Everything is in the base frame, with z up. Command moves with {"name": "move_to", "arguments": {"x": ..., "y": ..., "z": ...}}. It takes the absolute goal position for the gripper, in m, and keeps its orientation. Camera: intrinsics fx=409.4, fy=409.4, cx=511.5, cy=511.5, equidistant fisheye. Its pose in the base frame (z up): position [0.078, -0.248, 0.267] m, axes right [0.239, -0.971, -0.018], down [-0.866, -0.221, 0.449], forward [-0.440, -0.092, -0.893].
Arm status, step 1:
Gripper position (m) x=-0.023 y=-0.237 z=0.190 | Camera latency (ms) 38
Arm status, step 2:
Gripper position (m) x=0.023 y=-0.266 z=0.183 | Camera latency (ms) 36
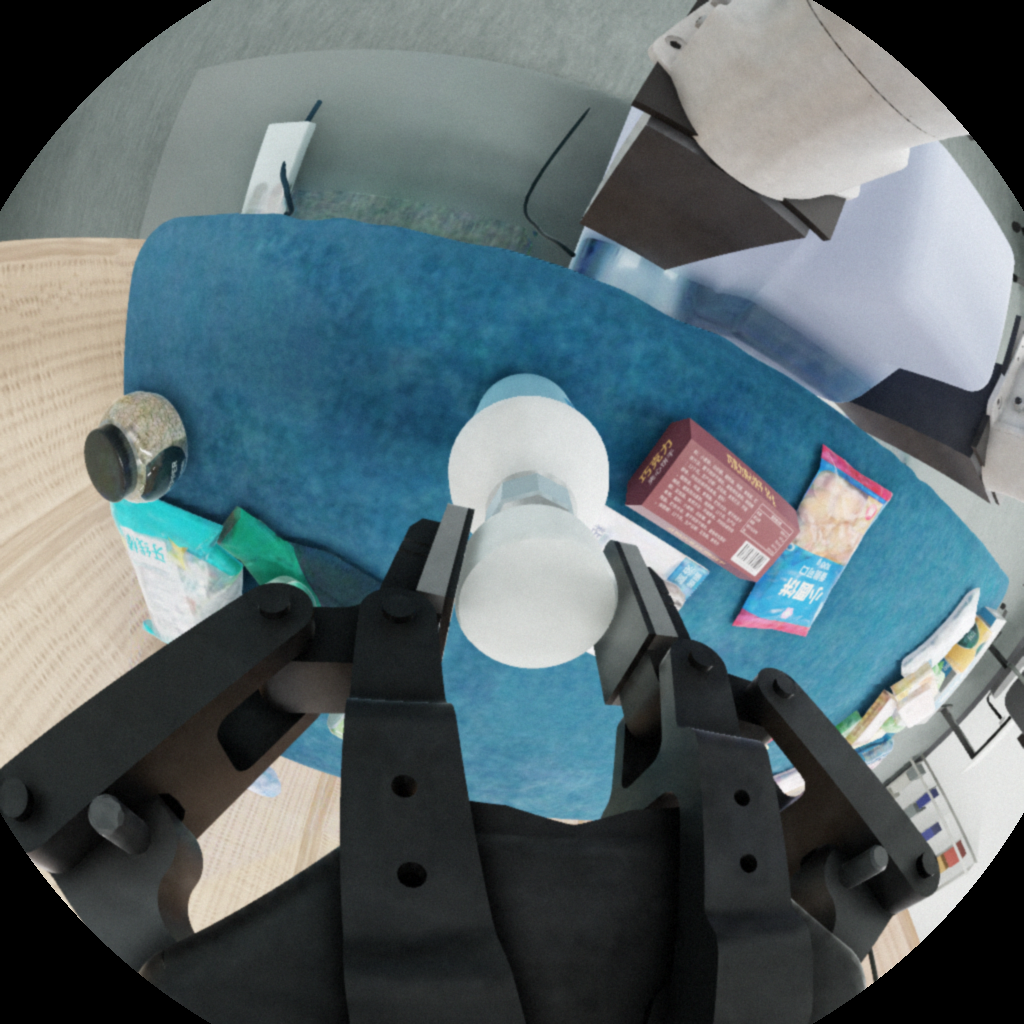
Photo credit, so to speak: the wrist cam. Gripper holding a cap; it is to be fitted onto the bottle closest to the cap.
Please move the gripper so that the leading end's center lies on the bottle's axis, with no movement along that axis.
{"name": "move_to", "arguments": {"x": 0.019, "y": -0.268, "z": 0.183}}
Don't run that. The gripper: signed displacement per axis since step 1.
x=0.046 y=-0.029 z=-0.007
